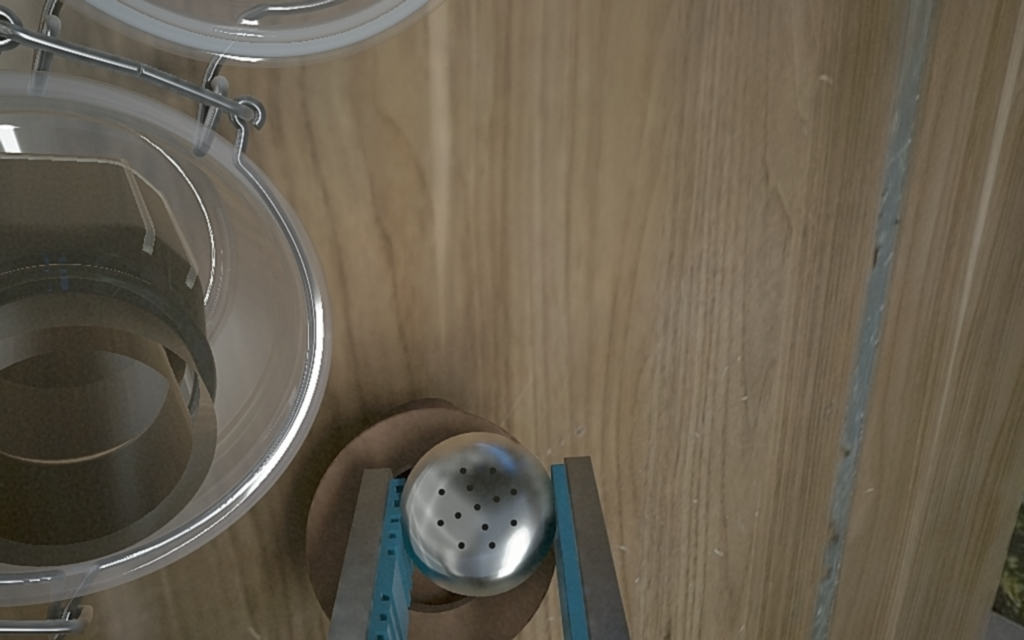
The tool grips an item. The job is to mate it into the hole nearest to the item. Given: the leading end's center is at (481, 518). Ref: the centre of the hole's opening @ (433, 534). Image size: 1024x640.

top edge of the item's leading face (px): (482, 446)
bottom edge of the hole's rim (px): (430, 613)
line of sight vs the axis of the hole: 4°
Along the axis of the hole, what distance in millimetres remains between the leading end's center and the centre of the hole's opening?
Hard to tell from nearly end-on: probably 0 to 11 mm. A look from the side would help.
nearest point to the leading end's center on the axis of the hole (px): (430, 535)
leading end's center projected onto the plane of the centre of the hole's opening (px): (481, 517)
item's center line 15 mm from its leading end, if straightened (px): (481, 520)
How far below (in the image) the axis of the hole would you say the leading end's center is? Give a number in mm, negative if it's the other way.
-4
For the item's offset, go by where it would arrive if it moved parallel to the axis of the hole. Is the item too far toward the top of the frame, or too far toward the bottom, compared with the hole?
Too far toward the top
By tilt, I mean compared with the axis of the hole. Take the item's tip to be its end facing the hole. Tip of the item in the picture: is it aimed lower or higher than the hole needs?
lower
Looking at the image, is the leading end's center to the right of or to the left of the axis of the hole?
right
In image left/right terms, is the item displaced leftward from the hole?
No
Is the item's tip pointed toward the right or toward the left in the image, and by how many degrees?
Toward the right, 2°
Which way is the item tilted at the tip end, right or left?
Right
